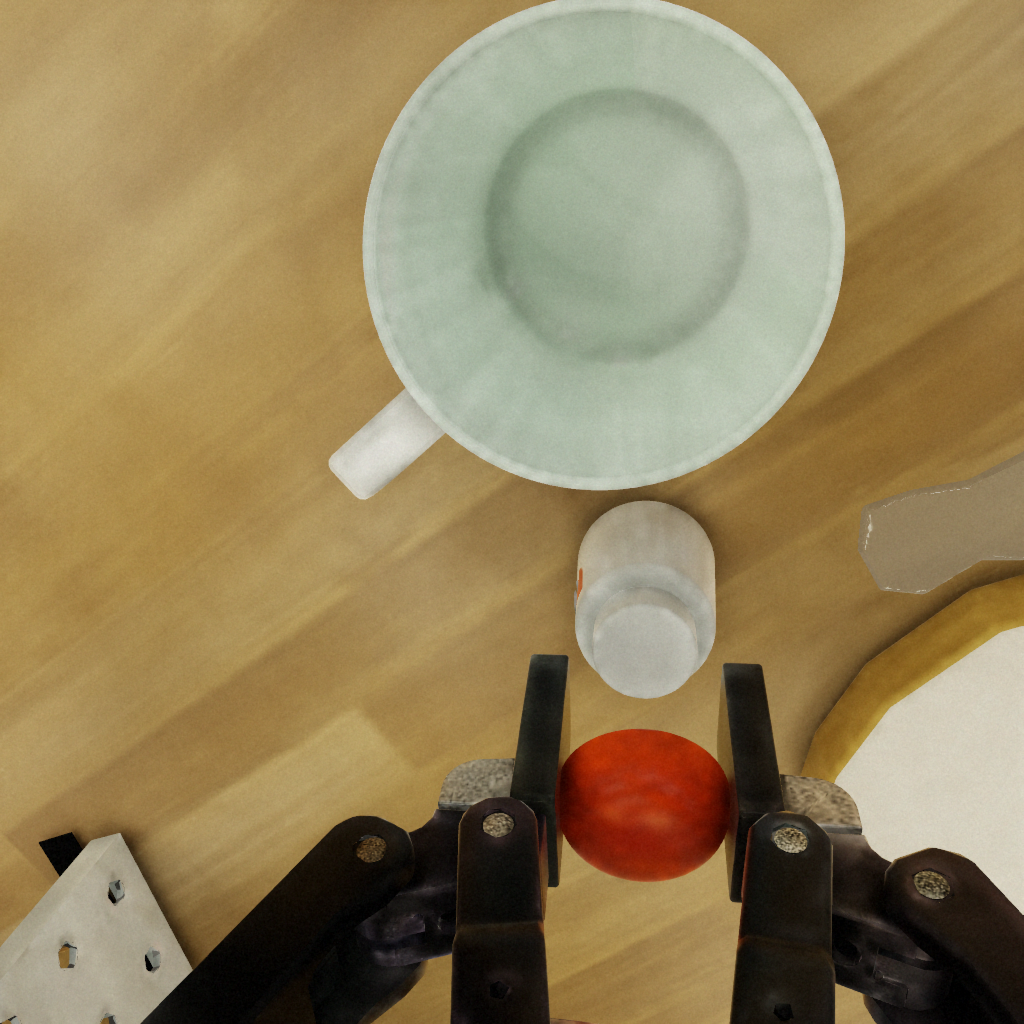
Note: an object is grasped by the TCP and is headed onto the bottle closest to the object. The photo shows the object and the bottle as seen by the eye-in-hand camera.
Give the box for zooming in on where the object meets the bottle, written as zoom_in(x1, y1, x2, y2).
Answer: zoom_in(420, 510, 890, 980)
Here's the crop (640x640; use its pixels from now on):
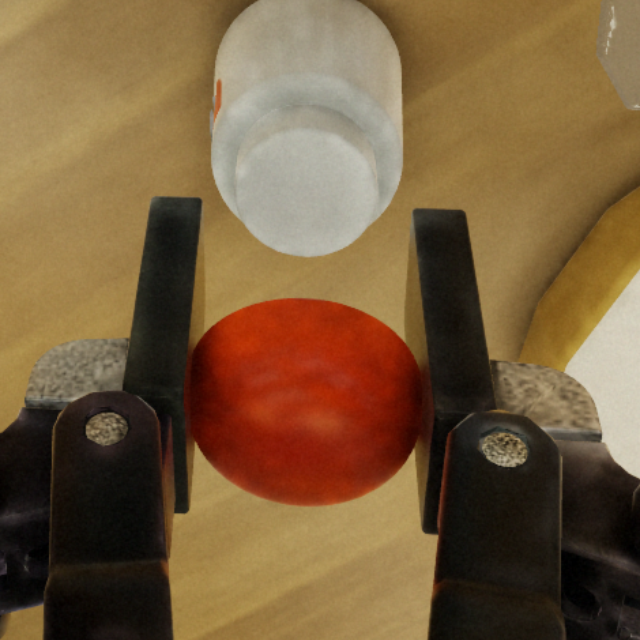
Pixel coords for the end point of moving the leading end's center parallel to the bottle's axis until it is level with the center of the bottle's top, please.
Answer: (305, 232)
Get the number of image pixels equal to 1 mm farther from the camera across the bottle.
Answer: 5.9
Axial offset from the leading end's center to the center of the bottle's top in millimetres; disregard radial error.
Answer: 39 mm
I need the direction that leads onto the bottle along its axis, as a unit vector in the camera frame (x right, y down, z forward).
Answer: [0.13, -0.32, 0.94]
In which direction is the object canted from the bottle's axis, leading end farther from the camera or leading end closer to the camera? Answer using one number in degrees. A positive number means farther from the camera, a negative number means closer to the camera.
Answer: -13
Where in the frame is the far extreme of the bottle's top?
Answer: (304, 259)
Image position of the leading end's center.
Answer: (303, 381)
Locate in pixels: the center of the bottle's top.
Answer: (305, 195)
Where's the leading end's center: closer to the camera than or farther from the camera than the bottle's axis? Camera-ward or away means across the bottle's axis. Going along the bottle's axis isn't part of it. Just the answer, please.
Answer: farther
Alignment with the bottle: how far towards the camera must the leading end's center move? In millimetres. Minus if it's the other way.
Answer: 6
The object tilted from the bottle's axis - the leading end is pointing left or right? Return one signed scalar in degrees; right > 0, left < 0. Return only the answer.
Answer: 0
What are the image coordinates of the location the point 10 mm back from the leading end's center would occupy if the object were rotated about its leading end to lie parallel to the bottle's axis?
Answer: (302, 430)
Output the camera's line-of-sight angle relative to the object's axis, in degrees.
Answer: 47°
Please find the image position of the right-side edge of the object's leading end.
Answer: (422, 387)
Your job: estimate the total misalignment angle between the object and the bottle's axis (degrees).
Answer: 13°
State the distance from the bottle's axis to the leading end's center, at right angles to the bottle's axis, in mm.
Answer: 6 mm
